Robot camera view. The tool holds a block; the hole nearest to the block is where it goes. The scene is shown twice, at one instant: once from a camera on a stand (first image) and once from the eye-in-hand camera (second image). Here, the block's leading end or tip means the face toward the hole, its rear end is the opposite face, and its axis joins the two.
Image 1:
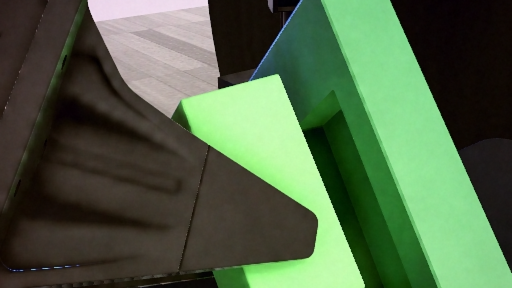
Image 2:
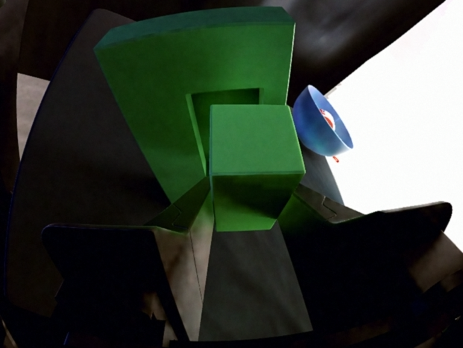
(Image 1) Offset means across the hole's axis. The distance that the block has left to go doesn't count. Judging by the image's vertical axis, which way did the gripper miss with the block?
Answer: Up
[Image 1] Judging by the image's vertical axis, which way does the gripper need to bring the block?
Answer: Down
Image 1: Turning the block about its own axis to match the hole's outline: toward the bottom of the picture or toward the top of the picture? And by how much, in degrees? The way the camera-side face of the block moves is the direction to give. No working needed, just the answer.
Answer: up, 5 deg
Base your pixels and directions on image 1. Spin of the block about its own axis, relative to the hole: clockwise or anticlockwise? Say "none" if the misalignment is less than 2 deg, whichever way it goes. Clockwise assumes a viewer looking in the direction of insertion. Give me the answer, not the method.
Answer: clockwise
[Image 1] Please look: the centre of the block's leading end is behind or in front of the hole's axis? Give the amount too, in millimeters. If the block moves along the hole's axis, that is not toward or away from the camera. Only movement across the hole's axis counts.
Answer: in front, 5.3 mm
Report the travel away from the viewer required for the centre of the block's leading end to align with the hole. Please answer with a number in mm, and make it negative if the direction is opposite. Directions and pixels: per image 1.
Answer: +5.3
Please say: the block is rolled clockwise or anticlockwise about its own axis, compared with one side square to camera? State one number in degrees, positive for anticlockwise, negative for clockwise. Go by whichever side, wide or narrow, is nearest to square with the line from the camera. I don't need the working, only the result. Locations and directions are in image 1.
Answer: +3
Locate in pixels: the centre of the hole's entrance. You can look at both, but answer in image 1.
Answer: (347,210)
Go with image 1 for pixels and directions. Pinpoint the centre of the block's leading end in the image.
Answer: (300,187)
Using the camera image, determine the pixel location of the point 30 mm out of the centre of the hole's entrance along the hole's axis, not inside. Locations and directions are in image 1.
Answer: (257,237)
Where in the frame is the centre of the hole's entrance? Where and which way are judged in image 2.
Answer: (229,140)
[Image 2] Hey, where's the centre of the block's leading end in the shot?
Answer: (244,151)
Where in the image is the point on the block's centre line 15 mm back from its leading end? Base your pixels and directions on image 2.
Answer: (246,180)
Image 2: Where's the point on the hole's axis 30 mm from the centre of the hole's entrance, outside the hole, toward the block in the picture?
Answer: (232,190)
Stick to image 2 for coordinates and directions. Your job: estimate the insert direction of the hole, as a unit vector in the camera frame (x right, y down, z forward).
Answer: [-0.06, -0.83, 0.56]
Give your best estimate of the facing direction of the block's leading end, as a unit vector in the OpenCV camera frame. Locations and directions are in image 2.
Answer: [-0.04, -0.87, 0.49]
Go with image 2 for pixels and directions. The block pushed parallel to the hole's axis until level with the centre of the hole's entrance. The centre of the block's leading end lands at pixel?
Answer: (241,127)
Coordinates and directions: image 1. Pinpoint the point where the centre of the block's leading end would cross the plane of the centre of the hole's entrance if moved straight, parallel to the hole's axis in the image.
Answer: (346,175)
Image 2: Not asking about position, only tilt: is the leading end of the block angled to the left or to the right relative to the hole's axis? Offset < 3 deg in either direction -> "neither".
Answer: neither
